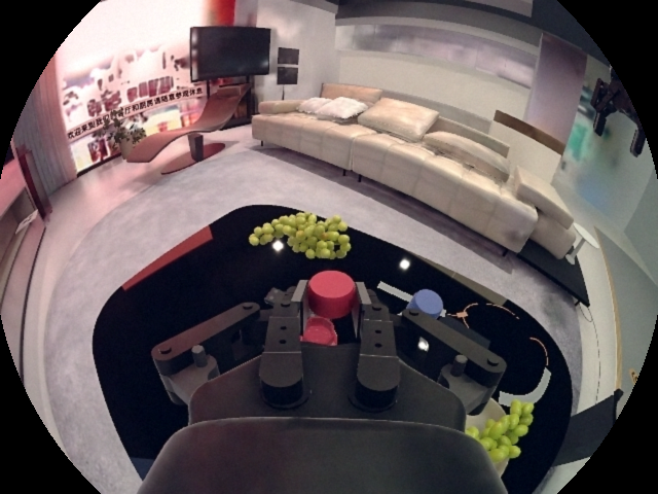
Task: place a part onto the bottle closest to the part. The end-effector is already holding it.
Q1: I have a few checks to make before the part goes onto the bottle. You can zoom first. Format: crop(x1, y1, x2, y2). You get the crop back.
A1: crop(260, 250, 370, 360)
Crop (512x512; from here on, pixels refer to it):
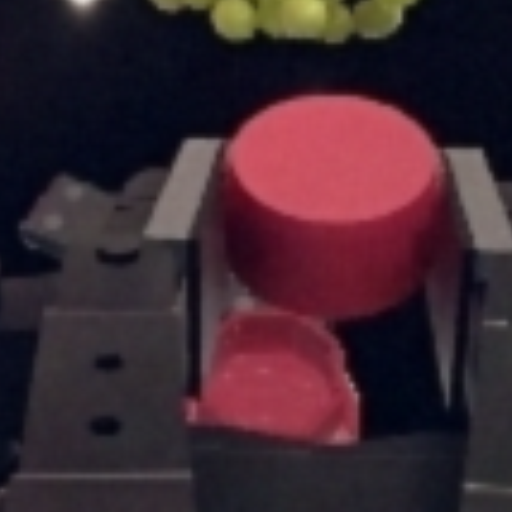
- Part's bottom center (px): [330, 241]
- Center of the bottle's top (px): [270, 371]
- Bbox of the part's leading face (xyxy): [223, 173, 436, 319]
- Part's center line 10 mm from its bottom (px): [332, 188]
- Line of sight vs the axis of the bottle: 28°
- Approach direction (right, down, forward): [-0.08, 0.75, 0.66]
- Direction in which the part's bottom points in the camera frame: [-0.02, 0.87, 0.50]
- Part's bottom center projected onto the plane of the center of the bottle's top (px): [316, 334]
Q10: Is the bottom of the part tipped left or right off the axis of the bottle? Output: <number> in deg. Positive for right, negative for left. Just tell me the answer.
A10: 4
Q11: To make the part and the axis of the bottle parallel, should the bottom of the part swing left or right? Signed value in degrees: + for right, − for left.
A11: -4
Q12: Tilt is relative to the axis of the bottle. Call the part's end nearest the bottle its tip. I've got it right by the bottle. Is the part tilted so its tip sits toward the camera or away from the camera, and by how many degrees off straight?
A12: Tip toward the camera, 11°
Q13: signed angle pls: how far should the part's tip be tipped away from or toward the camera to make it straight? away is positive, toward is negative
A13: +11°
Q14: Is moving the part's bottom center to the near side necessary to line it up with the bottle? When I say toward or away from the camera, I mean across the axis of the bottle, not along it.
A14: Yes
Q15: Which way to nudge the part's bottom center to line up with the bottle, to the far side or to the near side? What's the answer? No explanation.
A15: Near side
